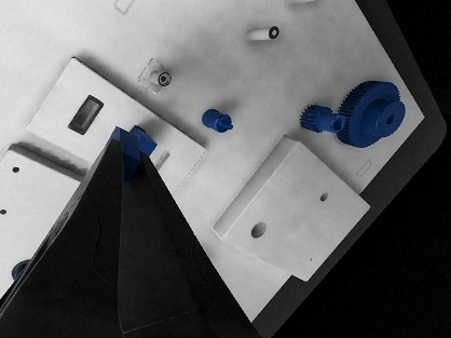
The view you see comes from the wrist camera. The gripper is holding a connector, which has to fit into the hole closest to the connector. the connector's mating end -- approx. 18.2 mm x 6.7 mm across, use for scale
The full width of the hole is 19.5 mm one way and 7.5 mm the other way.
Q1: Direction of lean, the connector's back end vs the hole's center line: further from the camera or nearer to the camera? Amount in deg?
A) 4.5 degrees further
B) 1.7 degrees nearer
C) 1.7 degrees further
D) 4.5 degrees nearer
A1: D
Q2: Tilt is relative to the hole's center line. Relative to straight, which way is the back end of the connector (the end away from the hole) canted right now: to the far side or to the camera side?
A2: Camera side
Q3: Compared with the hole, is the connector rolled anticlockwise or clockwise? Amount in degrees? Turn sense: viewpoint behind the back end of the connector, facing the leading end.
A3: Anticlockwise, 5.3 degrees
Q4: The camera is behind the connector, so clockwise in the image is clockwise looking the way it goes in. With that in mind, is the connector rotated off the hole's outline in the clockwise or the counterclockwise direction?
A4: It's rotated off in the counterclockwise direction.
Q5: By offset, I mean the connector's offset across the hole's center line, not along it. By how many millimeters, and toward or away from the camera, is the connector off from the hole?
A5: 10.1 mm away from the camera.
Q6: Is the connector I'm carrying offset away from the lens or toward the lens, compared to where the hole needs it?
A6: It's offset away from the lens.
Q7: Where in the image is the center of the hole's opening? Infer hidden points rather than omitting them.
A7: (86,115)
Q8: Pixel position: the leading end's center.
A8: (113,144)
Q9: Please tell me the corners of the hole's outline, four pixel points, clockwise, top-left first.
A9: (89,98), (100,105), (82,131), (72,125)
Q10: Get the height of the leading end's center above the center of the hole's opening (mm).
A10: 30.5 mm
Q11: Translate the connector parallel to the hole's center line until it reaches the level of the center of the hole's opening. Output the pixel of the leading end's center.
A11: (103,124)
